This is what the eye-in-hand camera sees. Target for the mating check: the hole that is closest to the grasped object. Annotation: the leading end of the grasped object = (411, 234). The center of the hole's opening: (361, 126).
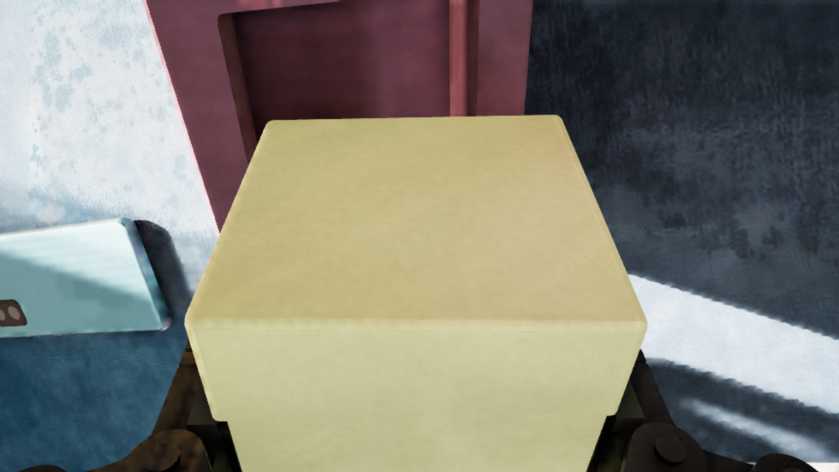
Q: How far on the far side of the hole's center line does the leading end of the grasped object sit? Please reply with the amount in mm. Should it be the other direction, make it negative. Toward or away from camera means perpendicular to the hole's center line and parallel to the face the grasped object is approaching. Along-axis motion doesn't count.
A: 17.5
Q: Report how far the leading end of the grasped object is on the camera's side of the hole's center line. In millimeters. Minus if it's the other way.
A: -17.5
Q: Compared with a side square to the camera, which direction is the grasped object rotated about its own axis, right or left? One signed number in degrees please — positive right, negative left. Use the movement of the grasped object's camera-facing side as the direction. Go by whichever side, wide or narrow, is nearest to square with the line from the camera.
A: 1
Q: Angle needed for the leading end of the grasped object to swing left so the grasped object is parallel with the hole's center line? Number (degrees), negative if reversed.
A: 9
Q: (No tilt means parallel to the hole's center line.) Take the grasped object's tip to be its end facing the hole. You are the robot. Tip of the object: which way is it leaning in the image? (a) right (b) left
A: a
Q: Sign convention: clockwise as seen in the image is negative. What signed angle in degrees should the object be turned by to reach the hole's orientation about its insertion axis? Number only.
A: 3
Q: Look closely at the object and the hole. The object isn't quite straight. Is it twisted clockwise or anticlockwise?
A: clockwise
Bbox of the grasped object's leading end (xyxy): [257, 113, 561, 328]
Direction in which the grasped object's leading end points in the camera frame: [-0.04, -0.62, 0.79]
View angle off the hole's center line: 26°
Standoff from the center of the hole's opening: 37.7 mm
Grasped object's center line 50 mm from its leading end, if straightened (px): (453, 370)
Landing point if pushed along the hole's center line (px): (390, 168)
